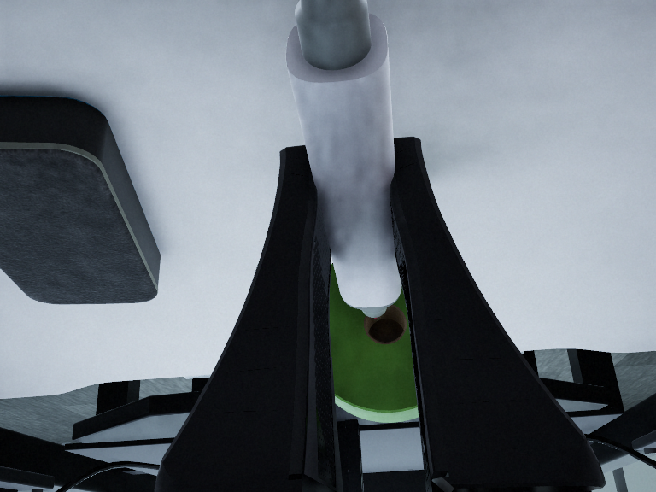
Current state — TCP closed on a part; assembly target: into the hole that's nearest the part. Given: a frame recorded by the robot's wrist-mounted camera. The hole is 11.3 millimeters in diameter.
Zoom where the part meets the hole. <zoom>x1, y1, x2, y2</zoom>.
<zoom>320, 240, 440, 360</zoom>
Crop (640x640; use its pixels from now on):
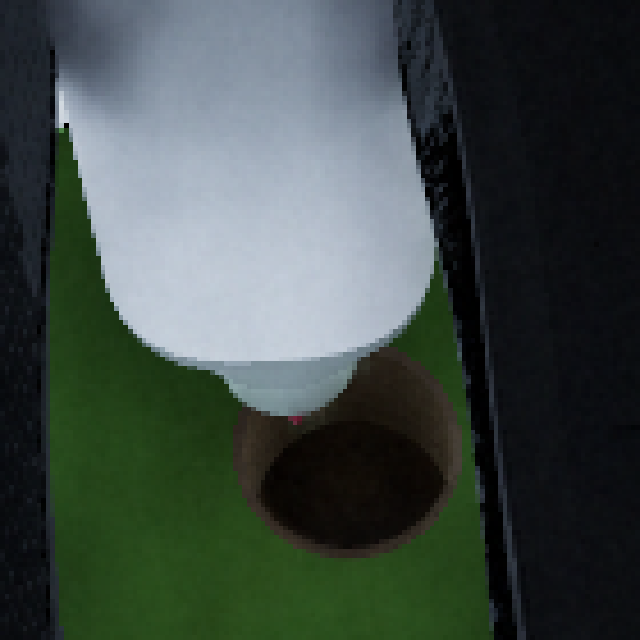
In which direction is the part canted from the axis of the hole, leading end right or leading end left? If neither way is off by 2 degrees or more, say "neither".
neither
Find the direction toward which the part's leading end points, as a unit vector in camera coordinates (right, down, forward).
[0.12, 0.52, 0.84]
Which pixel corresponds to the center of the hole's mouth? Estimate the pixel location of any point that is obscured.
x=347, y=447
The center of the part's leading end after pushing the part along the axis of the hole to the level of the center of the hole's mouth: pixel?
x=298, y=428
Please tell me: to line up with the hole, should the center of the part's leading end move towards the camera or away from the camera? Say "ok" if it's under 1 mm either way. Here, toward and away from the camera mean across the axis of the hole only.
Towards
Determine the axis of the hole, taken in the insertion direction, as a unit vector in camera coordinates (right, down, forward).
[0.11, 0.42, 0.90]
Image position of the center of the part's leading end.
x=297, y=419
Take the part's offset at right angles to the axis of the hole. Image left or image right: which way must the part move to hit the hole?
Image right
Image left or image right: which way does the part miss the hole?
Image left
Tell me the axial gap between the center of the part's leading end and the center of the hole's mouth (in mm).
1.5 mm
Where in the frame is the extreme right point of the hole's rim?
x=451, y=436
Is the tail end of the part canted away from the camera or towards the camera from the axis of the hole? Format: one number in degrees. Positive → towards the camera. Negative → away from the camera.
-7
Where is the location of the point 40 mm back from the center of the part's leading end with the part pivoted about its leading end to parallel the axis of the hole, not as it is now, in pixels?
x=258, y=131
